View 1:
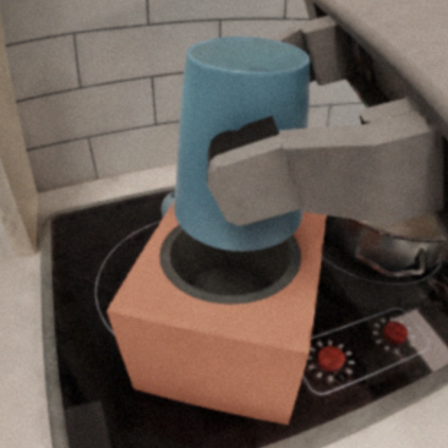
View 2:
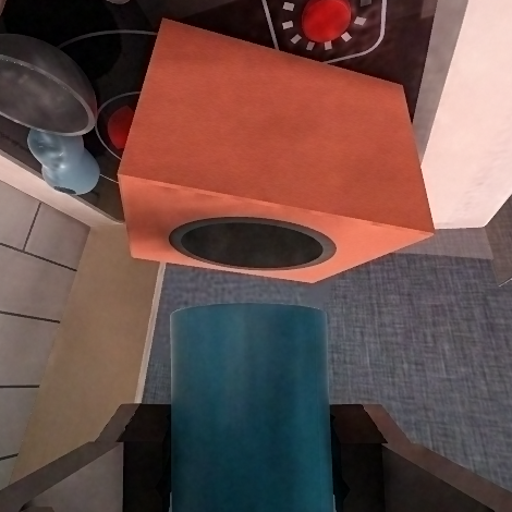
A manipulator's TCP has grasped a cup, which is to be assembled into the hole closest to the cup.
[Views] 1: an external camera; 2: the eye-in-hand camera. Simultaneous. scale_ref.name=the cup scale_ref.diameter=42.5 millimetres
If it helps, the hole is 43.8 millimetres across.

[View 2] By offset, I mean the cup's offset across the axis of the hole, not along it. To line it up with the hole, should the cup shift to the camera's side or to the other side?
the other side
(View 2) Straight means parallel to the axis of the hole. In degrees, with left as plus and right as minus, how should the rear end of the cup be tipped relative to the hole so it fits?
+5°
